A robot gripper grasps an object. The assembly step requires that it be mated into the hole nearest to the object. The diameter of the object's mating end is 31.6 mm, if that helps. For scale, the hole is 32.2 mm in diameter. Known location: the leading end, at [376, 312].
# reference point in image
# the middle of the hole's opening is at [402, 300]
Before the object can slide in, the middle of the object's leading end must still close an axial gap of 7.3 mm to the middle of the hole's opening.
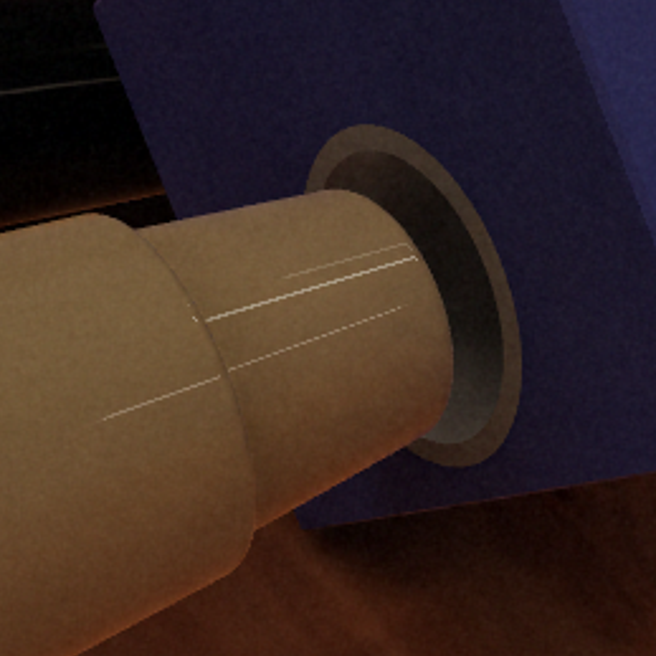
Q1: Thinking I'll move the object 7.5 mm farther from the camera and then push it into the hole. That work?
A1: Yes. It's already straight, so go ahead.
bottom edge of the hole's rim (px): [457, 443]
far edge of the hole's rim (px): [333, 325]
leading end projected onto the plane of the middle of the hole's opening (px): [440, 289]
